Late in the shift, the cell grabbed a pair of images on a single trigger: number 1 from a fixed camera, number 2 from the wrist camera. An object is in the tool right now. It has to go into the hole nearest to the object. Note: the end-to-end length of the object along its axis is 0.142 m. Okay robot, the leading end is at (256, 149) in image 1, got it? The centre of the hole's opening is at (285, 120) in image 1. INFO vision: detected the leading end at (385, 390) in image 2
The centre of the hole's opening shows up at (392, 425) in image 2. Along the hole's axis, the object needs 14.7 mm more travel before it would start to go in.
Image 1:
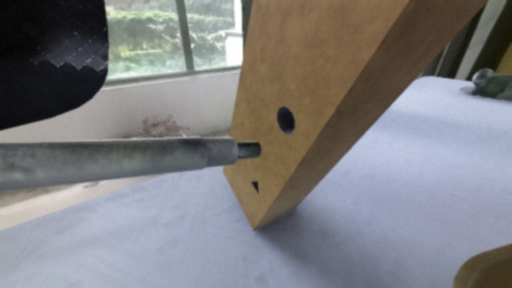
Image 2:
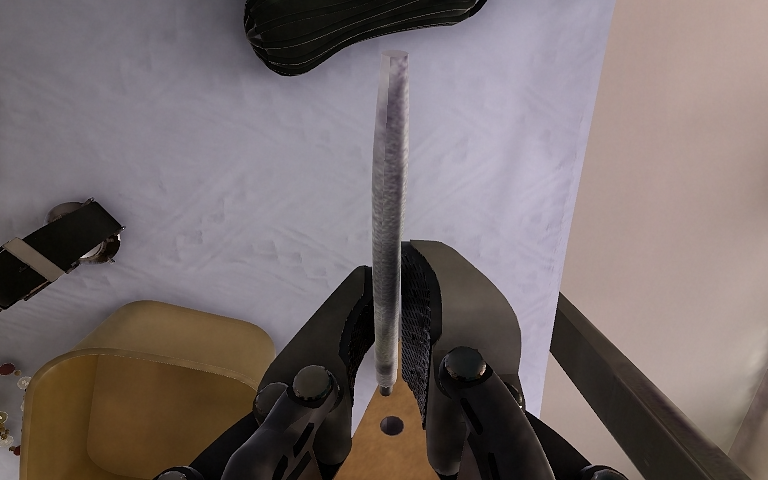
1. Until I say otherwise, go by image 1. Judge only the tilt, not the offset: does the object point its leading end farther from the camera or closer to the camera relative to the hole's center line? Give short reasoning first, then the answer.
If it were straight, the object would be seen about 64° from end-on
It's seen about 53° from end-on
Its back end leans 64 - 53 = 11° closer to the camera, so its leading end points farther from the camera
Final answer: farther

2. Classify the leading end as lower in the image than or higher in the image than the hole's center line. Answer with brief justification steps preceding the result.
Leading end at (256, 149), hole at (285, 120)
Gap along the axis ≈ 14.7 mm
Pushed straight in, it lands at (288, 138)
Its miss has a component of 17.9 px down in the image
Scale that way ≈ 2.61 px/mm
Offset = 17.9 / 2.61 = 6.9 mm
Final answer: lower

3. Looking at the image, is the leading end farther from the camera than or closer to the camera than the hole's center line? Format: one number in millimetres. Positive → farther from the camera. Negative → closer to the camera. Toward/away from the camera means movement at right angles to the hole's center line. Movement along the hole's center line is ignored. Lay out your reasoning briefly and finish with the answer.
Image 1: leading end at (256, 149), hole at (285, 120)
Image 2: leading end at (385, 390), hole at (392, 425)
Let g be the gap along the axis, d the offset away from image 1's camera, and s the offset downward in image 1
s ≈ 6.9 mm
In image 1 it looks 12.7 mm out along the axis: 0.81 g + 0.59 d - 0.03 s = 12.7
In image 2 it looks -3.2 mm across the axis (right is positive): 0.75 d - 0.66 s = -3.2
Solving: g = 14.6 mm, d = 1.8 mm
Final answer: 1.8
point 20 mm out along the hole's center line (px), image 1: (239, 134)
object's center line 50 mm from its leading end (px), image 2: (387, 320)
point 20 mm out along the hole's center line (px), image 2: (392, 392)
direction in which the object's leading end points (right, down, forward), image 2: [-0.01, 0.77, 0.64]
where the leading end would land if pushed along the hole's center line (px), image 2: (385, 414)
